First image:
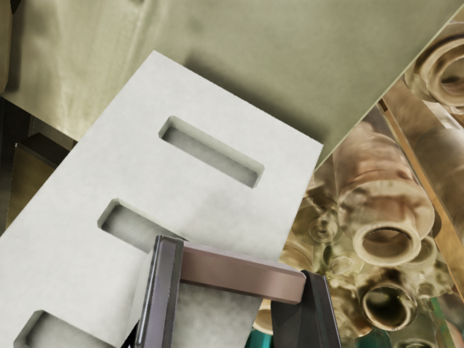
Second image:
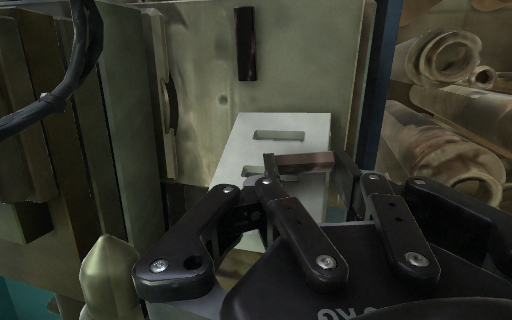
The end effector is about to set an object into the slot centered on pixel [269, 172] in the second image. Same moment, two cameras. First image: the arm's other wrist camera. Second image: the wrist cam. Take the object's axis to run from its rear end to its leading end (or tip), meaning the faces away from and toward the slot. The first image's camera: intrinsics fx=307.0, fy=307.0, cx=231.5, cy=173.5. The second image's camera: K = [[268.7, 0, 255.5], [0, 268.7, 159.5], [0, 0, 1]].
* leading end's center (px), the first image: (230, 265)
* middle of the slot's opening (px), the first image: (161, 240)
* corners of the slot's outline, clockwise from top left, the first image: (114, 195), (224, 254), (209, 286), (93, 225)
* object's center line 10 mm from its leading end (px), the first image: (240, 274)
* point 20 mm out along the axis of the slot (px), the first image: (162, 229)
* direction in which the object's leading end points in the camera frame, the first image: [-0.30, 0.04, 0.95]
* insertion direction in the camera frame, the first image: [-0.23, 0.34, 0.91]
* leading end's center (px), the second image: (302, 167)
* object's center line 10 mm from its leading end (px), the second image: (304, 161)
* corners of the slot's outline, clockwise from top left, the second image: (243, 165), (299, 168), (297, 181), (240, 177)
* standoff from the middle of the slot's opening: 5 mm
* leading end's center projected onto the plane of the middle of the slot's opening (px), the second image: (302, 172)
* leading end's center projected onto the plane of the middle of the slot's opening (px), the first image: (226, 266)
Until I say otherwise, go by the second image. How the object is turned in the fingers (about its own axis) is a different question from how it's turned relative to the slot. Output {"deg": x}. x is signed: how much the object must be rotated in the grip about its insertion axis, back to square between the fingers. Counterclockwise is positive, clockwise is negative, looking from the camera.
{"deg": -2}
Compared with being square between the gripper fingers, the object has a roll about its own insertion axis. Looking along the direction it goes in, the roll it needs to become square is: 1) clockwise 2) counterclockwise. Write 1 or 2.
1
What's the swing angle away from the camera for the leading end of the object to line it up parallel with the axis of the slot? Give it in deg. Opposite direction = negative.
-16
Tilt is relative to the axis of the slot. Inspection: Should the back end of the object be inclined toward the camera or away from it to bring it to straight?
The back end should be inclined 16° away from the camera.
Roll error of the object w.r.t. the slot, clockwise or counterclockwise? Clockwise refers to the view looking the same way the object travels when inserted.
counterclockwise
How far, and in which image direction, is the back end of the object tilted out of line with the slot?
7° to the right
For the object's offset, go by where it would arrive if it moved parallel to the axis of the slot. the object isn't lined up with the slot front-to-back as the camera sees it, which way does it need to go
back, away from the camera
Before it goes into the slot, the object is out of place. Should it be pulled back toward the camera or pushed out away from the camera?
Pushed out
